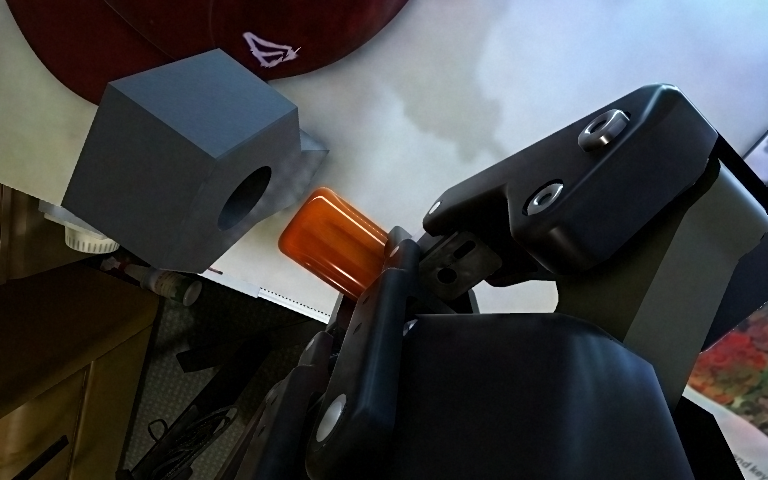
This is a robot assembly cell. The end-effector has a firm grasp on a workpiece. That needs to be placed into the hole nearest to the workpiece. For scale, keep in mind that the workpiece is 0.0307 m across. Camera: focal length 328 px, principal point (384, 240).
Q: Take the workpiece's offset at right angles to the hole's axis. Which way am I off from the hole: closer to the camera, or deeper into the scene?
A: Closer to the camera.
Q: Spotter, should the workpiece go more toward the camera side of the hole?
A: No
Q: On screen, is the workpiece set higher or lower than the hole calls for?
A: higher
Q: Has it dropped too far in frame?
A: No
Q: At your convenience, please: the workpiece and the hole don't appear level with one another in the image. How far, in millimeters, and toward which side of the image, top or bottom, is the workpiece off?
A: Toward the top, 6.6 mm
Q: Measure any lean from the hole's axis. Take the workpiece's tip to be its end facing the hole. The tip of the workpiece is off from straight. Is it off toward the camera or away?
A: toward
